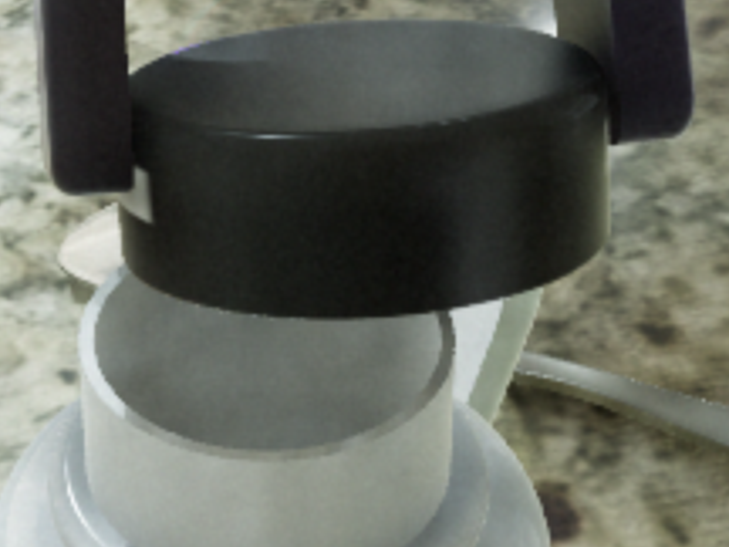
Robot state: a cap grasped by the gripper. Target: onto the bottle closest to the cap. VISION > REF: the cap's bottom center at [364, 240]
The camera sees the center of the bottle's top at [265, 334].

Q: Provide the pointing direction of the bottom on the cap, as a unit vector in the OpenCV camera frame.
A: [0.08, 0.97, 0.24]
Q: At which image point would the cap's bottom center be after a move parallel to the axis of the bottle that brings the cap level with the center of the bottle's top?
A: [362, 328]
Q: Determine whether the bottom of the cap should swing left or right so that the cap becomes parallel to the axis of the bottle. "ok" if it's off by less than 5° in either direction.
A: ok
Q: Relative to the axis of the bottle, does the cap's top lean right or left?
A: left
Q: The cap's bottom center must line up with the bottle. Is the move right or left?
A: left
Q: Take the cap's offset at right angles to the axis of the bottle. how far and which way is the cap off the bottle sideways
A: 8.1 mm right
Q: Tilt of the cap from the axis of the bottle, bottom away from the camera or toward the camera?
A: toward
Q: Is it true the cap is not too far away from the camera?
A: No
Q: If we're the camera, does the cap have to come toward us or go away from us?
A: toward us
